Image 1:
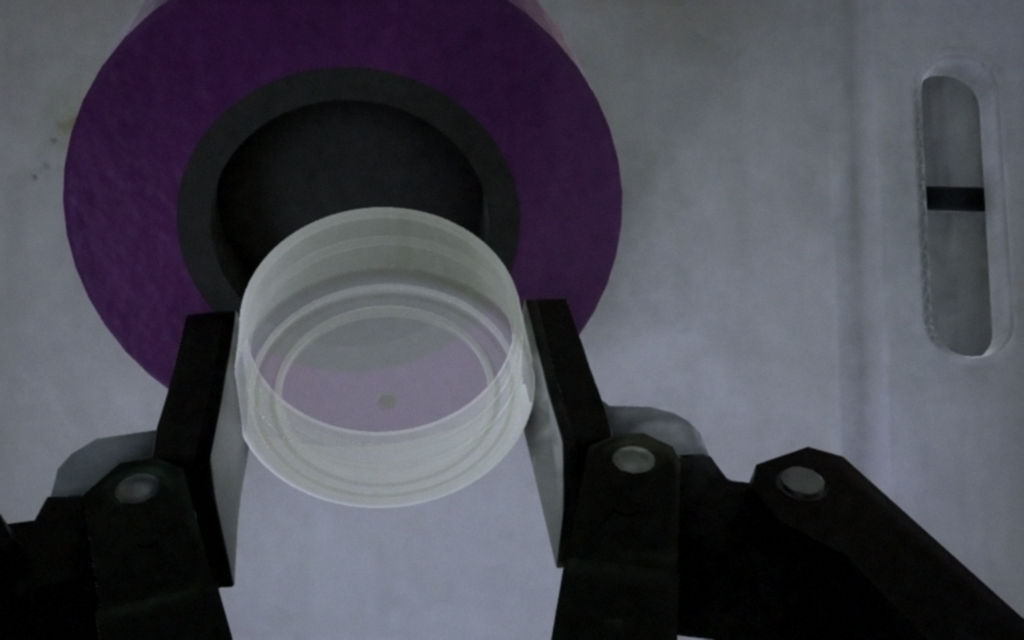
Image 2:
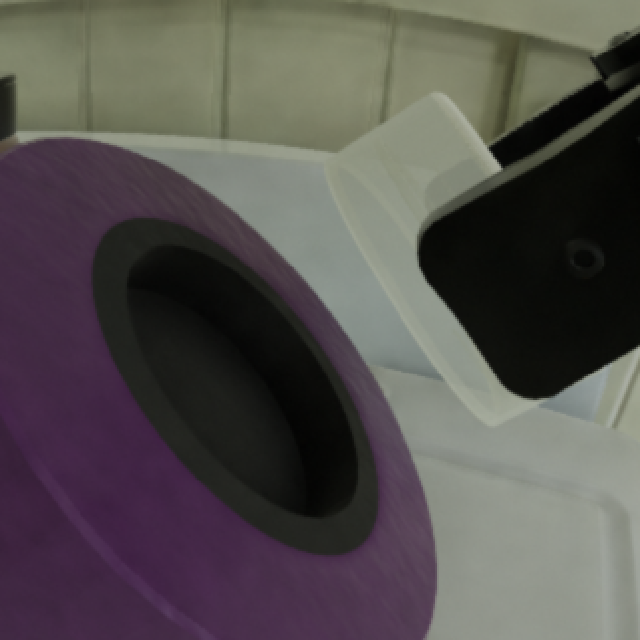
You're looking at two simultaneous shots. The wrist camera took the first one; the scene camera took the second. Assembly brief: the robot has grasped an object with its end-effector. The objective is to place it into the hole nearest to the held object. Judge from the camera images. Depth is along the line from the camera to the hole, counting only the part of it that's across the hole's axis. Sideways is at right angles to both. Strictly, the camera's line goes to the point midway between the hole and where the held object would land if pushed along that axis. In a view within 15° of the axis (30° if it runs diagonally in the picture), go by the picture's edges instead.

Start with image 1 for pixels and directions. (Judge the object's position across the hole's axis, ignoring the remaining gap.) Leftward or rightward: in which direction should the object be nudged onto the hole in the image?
Leftward
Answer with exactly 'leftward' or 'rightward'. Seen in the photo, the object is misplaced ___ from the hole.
rightward
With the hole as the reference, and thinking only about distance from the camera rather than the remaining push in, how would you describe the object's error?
Further from the camera than the target
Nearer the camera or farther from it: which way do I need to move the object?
Nearer the camera.
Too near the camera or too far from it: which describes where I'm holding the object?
Too far from it.
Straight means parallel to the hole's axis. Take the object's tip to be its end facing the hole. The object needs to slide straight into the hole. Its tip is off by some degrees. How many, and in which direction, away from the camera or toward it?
3 degrees, toward the camera.
